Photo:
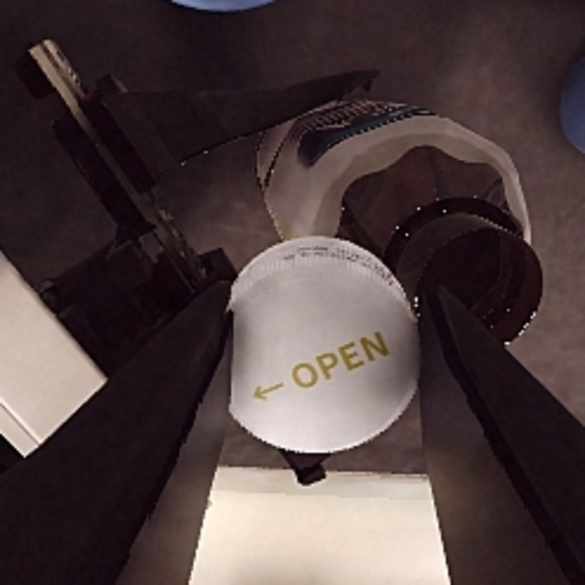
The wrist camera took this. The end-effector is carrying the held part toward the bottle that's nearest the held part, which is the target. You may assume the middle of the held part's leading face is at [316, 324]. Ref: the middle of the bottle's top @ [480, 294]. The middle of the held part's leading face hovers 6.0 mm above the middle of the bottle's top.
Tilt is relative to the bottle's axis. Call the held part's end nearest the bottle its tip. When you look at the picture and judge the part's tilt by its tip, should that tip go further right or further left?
The tip should go further left.
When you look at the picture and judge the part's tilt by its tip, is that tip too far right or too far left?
The tip is too far right.
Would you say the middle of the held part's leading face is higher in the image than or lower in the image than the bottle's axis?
lower
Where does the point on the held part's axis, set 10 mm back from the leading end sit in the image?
[316, 351]
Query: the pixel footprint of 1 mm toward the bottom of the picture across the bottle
5.2
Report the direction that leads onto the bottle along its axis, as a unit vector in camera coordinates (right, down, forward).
[-0.17, -0.33, 0.93]
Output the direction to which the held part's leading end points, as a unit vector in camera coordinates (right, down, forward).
[-0.03, -0.36, 0.93]
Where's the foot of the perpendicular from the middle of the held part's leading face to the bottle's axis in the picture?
[494, 305]
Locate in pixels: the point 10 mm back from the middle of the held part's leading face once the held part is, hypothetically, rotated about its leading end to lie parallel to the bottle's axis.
[325, 349]
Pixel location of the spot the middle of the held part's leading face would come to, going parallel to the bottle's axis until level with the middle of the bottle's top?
[311, 312]
